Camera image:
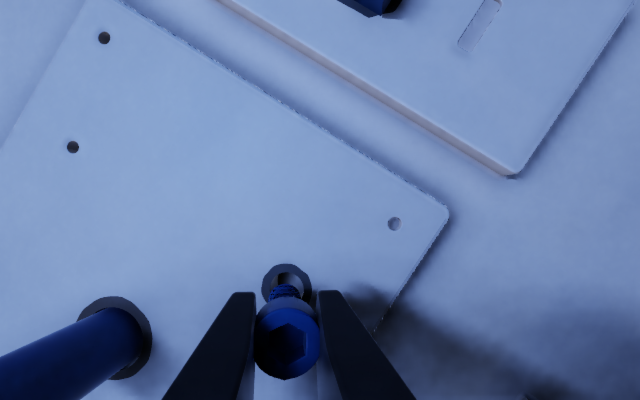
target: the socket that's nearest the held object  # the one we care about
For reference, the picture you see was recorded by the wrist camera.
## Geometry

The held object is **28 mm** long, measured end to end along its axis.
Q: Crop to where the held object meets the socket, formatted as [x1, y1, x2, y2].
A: [210, 250, 330, 370]
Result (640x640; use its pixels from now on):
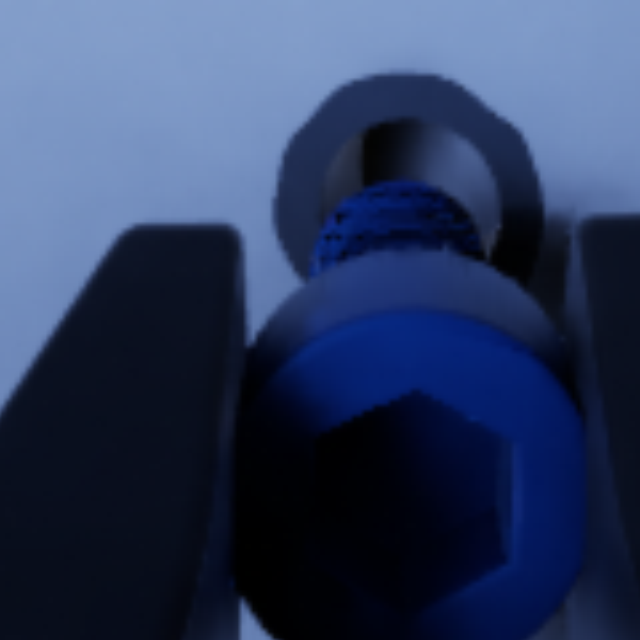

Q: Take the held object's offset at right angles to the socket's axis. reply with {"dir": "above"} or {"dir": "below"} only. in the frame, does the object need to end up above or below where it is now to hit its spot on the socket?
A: {"dir": "above"}

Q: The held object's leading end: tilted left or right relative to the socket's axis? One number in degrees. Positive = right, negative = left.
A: -11.4

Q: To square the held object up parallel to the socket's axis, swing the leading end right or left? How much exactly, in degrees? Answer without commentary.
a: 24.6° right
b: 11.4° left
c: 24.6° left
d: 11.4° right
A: d

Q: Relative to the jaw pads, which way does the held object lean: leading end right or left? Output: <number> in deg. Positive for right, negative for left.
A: 0.0

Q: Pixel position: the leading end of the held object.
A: [398, 262]

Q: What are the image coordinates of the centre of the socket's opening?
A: [408, 210]

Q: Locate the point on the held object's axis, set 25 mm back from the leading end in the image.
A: [407, 464]

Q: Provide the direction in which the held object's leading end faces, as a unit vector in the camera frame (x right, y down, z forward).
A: [-0.11, -0.01, 0.99]

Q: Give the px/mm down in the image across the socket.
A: 20.9

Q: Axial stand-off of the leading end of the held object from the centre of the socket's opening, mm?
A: 1.5 mm

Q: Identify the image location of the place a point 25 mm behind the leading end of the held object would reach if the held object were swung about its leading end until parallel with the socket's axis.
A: [262, 469]

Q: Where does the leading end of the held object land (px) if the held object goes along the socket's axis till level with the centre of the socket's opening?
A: [404, 253]
